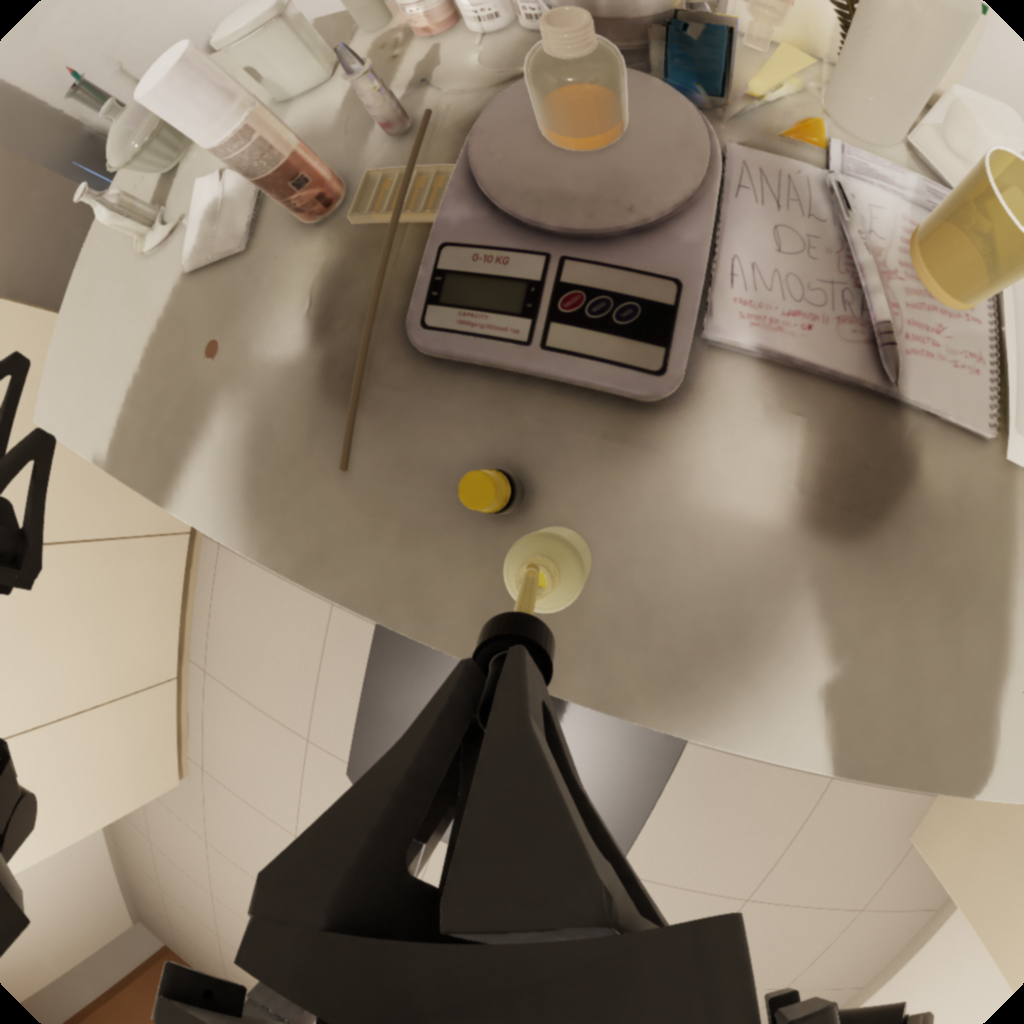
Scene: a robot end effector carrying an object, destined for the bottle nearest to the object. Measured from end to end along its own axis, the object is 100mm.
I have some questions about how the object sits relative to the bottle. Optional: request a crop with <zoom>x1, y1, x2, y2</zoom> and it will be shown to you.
<zoom>490, 520, 590, 620</zoom>
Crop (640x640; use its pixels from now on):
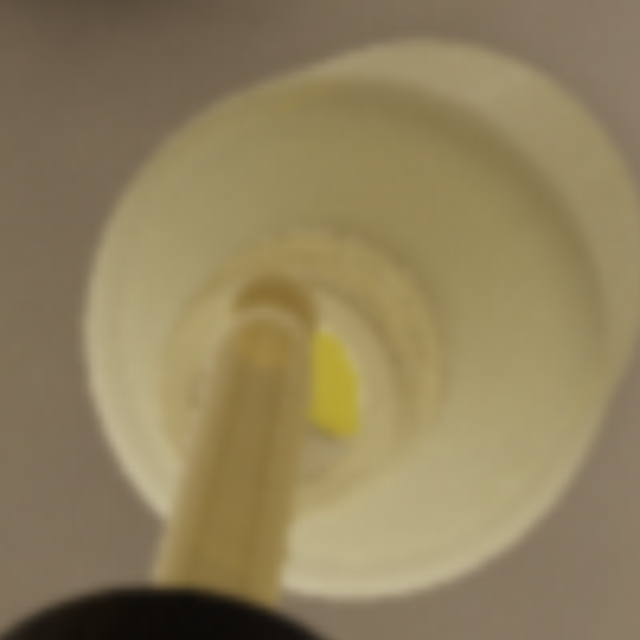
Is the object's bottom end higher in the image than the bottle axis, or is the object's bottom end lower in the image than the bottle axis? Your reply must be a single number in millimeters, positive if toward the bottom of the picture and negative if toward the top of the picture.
-7.2
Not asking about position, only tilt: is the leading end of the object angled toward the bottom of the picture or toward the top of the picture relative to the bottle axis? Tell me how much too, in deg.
up, 15°
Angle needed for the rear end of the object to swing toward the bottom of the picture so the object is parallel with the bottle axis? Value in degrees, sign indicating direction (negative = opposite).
-15
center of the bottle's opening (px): (276, 400)
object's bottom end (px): (276, 298)
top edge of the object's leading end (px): (275, 258)
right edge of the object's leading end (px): (319, 297)
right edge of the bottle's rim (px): (360, 403)
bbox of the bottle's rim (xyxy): [193, 315, 359, 482]
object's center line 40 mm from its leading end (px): (216, 586)
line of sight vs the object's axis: 23°
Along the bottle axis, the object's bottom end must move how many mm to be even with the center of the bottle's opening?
Unclear when looking along the axis: probably 0 to 14 mm. A side view would settle it.
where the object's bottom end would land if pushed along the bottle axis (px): (284, 292)
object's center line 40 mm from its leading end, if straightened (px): (132, 401)
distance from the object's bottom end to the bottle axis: 7.2 mm
